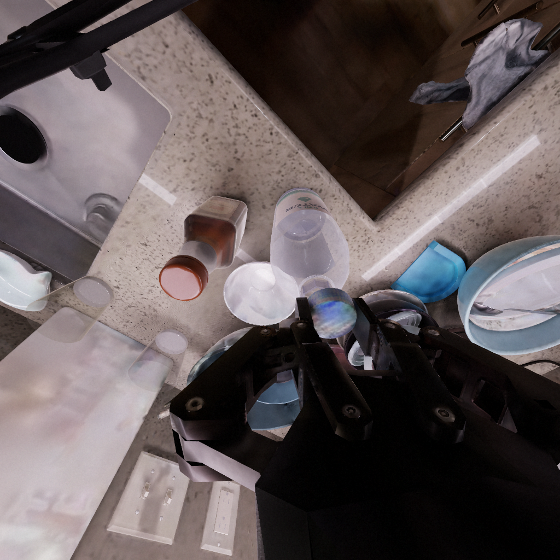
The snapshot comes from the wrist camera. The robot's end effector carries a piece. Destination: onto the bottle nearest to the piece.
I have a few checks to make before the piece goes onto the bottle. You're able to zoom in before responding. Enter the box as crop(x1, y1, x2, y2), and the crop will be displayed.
crop(290, 250, 390, 350)
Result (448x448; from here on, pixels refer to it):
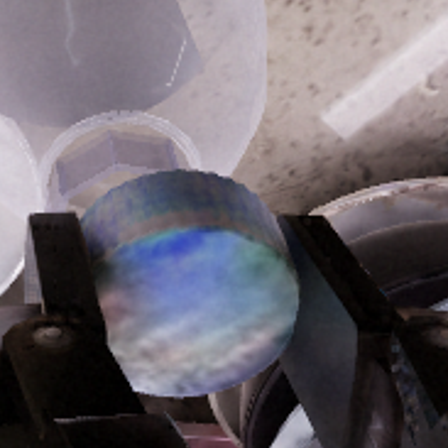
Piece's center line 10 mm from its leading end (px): (183,299)
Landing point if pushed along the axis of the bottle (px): (158,205)
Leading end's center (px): (172,257)
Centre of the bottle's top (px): (129,232)
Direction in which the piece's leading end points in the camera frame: [0.01, -0.52, 0.85]
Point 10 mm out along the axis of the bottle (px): (137,268)
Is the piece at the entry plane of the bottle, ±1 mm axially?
No
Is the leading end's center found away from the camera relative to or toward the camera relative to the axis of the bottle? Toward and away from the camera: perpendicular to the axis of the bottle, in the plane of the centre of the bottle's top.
Toward
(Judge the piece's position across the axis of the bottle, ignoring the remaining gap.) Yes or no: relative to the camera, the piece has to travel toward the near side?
No
